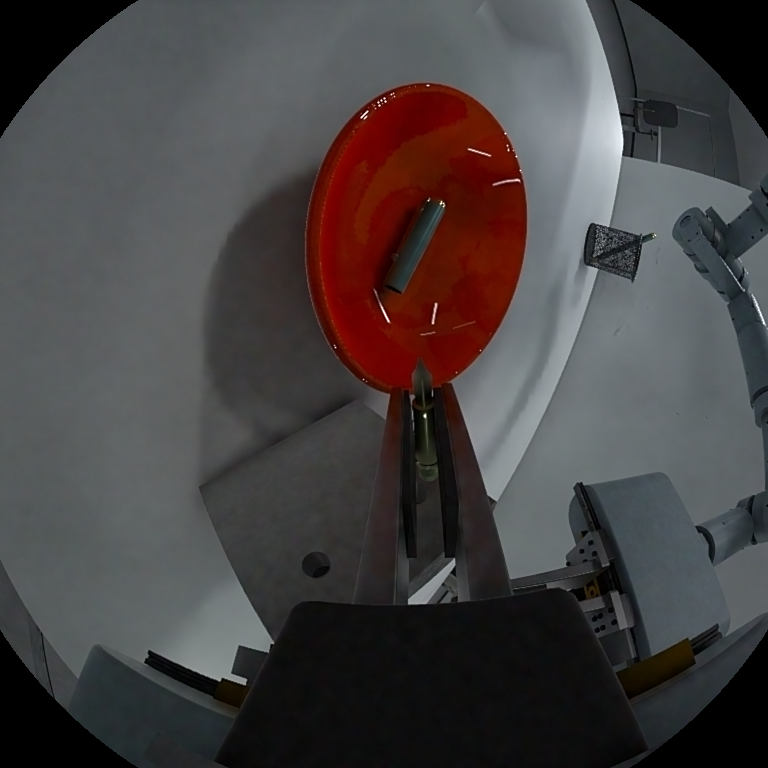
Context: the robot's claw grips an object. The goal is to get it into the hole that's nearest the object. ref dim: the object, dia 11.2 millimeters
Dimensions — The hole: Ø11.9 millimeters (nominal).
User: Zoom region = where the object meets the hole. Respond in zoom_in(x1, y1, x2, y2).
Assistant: zoom_in(350, 390, 500, 540)
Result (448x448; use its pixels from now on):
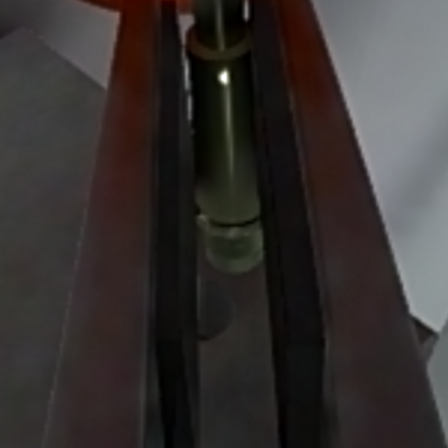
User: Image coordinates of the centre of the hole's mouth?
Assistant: (194, 308)
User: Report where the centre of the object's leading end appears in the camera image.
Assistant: (235, 252)
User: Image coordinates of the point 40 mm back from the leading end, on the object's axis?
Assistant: (221, 43)
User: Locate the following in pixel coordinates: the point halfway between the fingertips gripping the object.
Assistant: (221, 85)
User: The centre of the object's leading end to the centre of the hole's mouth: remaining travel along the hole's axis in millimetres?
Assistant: 7.7 mm
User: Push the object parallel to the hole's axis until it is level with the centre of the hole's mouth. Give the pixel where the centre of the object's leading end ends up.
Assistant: (233, 282)
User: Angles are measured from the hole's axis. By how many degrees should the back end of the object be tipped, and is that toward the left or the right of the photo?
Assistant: 4°, toward the right.
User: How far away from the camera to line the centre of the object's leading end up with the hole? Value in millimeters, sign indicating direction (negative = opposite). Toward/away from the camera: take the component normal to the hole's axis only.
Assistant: -5.1
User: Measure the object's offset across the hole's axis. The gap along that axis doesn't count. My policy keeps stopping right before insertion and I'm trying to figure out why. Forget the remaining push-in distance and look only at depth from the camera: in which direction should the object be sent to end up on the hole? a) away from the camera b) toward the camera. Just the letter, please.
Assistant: b
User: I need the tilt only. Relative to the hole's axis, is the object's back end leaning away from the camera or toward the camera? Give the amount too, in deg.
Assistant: 0 degrees
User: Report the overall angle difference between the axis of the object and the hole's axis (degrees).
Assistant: 4 degrees
